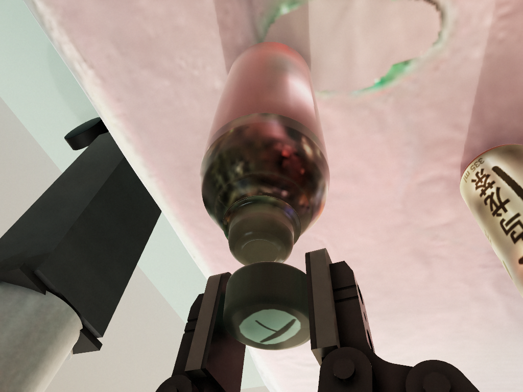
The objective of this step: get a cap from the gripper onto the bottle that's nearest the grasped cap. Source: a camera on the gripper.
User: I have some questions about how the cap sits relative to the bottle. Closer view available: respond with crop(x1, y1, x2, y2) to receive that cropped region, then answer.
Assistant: crop(170, 190, 350, 370)
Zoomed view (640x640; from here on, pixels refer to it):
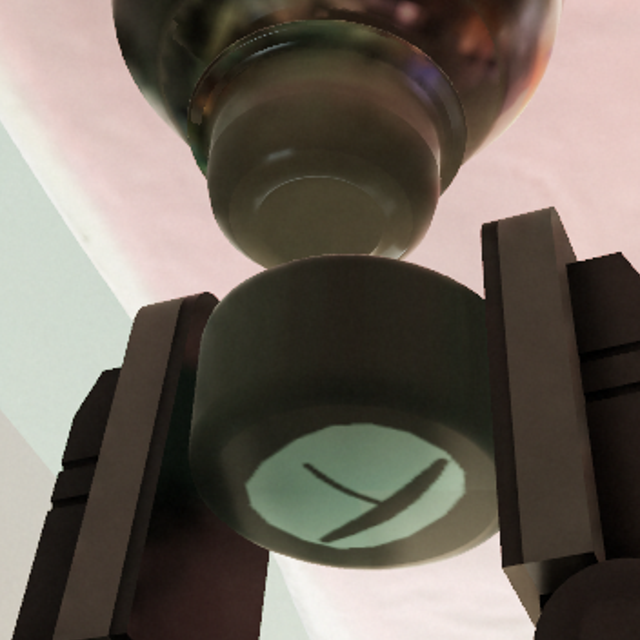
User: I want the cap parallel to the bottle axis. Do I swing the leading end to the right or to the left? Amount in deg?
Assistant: 1 deg right
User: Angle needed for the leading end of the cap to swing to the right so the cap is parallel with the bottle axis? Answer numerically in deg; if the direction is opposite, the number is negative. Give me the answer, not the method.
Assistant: +1
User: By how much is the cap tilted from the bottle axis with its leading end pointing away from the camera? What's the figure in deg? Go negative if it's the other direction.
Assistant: -2
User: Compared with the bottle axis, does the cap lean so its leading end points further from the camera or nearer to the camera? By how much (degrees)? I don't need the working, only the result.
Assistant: 2 deg nearer
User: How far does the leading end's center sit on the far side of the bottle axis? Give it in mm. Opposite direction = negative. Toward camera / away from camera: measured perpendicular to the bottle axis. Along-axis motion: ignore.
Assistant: -3.1
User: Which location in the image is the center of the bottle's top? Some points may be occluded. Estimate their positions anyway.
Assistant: [319, 223]
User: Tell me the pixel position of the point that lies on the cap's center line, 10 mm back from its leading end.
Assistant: [355, 438]
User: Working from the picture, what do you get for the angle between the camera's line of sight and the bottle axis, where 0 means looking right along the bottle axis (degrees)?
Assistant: 44
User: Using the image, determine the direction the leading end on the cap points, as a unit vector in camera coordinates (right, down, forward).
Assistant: [0.06, -0.60, 0.80]
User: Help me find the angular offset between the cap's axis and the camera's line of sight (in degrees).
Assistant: 51
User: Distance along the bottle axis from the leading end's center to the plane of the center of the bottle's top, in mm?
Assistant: 19.2 mm
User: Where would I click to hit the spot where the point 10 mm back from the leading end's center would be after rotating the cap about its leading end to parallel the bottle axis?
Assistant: [354, 436]
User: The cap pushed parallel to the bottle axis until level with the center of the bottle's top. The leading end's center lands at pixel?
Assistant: [368, 206]
